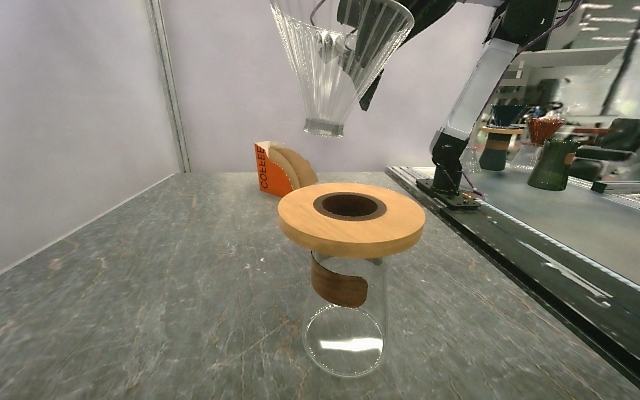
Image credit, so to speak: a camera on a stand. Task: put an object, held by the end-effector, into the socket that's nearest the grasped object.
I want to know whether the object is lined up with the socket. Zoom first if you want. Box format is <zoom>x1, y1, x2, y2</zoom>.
<zoom>210, 0, 490, 280</zoom>
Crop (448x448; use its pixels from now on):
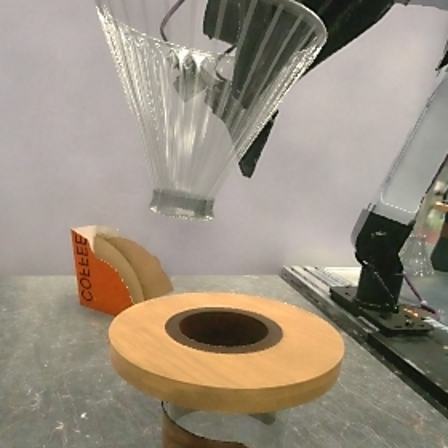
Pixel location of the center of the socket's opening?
[222, 326]
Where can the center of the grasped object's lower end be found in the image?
[181, 214]
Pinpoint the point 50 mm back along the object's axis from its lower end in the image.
[198, 102]
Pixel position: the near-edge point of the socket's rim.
[224, 346]
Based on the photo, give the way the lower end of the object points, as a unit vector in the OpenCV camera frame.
[-0.15, 0.91, 0.39]
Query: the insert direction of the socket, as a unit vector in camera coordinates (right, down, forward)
[-0.02, 0.93, 0.37]
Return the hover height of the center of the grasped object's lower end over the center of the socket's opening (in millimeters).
56.2 mm
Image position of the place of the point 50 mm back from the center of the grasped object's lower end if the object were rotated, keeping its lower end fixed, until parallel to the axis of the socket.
[183, 101]
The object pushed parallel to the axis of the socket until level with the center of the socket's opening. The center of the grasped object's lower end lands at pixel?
[178, 318]
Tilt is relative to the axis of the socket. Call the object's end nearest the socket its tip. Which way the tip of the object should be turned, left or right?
It should be turned to the right.
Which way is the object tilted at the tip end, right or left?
Left
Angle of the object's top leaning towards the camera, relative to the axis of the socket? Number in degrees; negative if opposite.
1
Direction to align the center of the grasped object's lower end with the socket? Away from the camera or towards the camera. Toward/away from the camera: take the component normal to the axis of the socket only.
Towards
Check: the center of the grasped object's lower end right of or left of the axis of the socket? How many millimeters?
Left, 24.0 mm
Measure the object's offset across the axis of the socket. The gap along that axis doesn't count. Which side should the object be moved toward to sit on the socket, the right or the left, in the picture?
right
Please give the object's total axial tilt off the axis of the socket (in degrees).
8°
